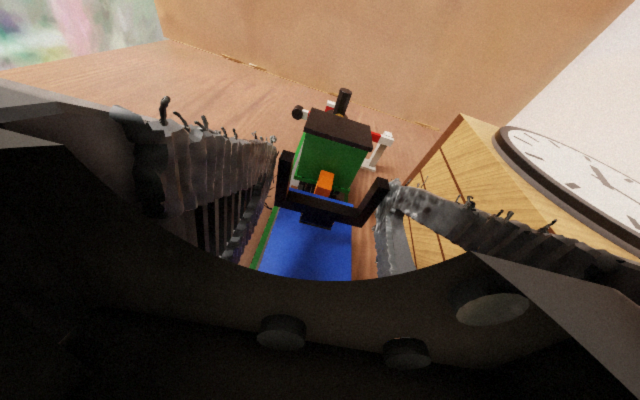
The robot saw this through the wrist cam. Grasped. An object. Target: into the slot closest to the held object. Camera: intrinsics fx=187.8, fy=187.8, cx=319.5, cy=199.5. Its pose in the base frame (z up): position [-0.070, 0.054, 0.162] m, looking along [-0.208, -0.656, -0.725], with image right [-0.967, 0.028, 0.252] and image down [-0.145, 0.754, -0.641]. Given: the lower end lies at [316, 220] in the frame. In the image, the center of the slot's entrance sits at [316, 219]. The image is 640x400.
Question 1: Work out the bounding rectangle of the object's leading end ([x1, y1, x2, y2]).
[300, 212, 331, 229]

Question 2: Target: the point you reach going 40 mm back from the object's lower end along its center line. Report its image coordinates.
[334, 174]

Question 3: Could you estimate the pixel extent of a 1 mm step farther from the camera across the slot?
1.1

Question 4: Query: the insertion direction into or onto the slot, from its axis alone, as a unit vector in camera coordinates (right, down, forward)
[-0.25, 0.64, 0.73]

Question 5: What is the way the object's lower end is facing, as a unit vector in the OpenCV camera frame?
[-0.24, 0.64, 0.72]

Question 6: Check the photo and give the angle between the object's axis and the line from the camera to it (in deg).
37°

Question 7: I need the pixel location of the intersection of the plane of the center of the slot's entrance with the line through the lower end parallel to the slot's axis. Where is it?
[311, 232]

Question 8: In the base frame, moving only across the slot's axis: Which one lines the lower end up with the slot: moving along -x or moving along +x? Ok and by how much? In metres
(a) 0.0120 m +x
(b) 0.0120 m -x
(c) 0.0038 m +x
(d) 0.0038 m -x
d

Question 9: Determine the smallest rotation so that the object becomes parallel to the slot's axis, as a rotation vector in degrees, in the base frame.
[0, -1, 0]

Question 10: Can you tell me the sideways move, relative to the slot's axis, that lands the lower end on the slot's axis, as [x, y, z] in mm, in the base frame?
[-3.8, -11.2, 0.0]

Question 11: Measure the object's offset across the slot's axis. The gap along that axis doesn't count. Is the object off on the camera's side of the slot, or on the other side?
the camera's side

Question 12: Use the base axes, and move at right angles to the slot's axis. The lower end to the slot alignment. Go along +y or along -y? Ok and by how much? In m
-y, 0.0112 m

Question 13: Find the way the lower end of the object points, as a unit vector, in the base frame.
[-0.01, 0.00, -1.00]

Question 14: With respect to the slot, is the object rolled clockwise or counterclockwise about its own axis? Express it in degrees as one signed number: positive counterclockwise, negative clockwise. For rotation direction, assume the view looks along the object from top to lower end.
0
